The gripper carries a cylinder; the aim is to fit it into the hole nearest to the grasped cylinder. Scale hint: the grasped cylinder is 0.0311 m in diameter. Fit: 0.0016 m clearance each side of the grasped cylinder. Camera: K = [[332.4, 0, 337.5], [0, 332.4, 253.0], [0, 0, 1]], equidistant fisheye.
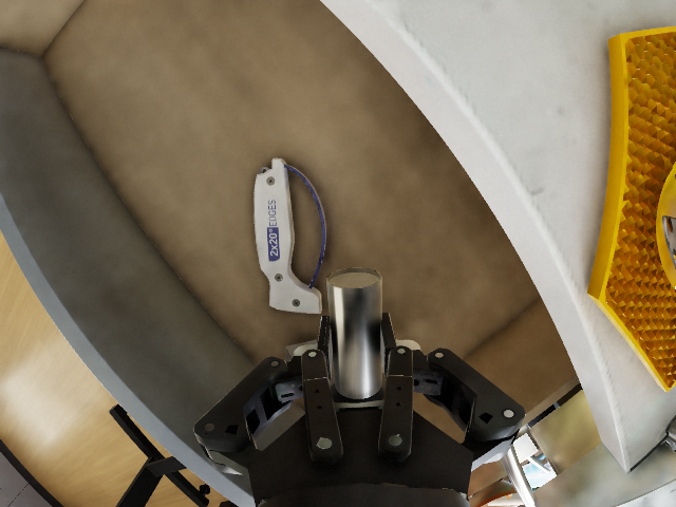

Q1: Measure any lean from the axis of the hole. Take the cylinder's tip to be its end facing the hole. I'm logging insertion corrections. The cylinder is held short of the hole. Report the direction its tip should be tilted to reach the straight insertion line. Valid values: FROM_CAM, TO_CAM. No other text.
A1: TO_CAM
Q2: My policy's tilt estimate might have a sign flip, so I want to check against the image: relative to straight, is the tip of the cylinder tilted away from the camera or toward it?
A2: The tip is tilted away from the camera.
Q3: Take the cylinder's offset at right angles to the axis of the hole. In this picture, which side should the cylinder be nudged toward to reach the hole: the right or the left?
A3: It should be nudged toward the left.
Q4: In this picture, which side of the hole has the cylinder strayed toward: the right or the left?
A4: It has strayed toward the right.
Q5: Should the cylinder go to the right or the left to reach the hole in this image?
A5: The left
